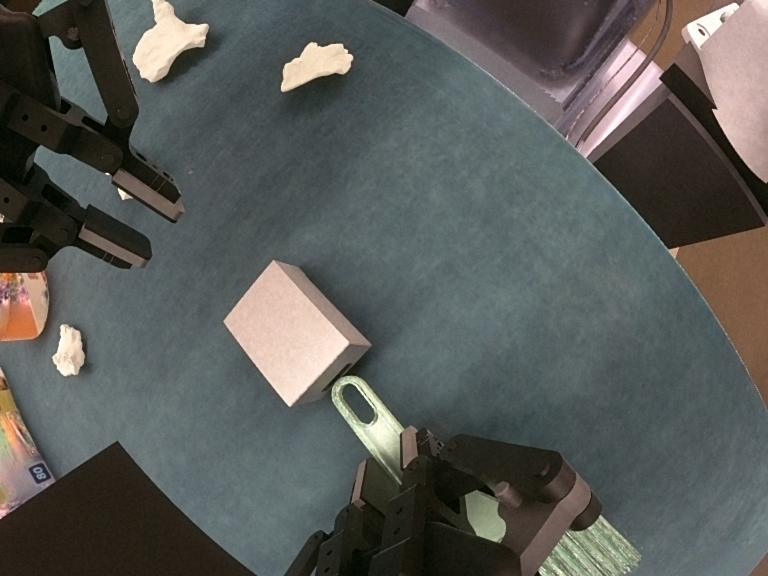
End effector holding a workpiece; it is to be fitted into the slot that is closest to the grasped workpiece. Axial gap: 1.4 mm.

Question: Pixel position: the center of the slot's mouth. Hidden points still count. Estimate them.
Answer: (336, 377)
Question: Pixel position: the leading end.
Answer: (339, 379)
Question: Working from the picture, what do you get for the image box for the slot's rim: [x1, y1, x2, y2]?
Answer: [320, 363, 352, 392]
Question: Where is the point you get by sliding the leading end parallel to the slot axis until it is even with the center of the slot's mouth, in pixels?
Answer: (337, 378)
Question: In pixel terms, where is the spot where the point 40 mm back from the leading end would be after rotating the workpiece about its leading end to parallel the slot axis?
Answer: (390, 433)
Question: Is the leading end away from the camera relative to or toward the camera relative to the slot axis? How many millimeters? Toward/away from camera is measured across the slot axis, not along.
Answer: Hard to tell from this view: probably between 1.0 mm away and 11.0 mm away. I'd look again from closer, or from another side.
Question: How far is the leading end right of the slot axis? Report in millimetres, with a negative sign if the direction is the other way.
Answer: 0.4
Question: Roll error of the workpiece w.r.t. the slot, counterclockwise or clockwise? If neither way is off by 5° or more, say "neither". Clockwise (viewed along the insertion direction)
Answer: neither
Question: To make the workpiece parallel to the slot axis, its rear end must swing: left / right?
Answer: Right
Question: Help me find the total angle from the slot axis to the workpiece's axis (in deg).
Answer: 5.7°
